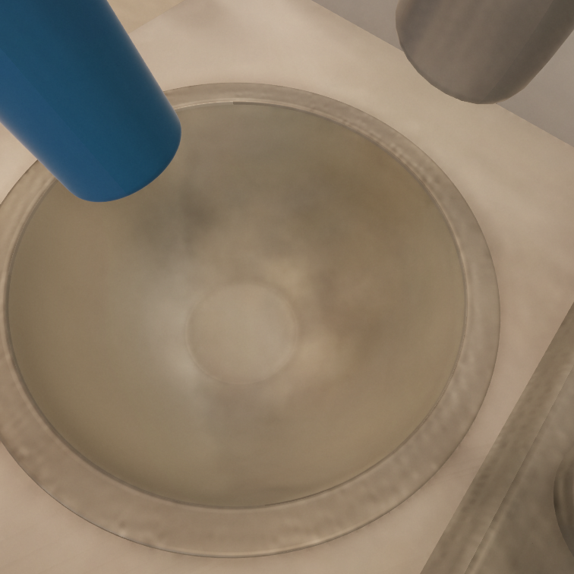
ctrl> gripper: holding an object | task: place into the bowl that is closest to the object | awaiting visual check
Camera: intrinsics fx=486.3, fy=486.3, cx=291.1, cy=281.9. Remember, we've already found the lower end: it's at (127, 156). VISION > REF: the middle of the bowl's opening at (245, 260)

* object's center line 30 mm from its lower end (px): (40, 46)
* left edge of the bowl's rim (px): (4, 298)
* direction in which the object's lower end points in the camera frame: [0.29, 0.51, 0.81]
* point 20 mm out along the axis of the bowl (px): (245, 224)
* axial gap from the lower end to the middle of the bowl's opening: 39 mm
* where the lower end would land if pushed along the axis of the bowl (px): (154, 242)
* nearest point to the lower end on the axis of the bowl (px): (244, 179)
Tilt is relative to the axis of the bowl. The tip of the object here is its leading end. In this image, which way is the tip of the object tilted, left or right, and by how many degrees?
Right, 20 degrees
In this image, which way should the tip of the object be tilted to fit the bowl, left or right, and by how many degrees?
Left, 20 degrees
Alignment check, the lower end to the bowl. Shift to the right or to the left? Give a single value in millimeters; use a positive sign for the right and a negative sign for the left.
+27
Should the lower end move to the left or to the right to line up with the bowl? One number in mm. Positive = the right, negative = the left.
+27
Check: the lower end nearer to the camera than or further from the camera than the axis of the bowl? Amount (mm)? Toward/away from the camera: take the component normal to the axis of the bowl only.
further, 12 mm
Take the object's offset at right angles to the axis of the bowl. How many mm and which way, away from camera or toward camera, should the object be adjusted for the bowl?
12 mm toward the camera.
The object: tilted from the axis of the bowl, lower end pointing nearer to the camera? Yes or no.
yes
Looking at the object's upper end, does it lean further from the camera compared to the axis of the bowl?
yes
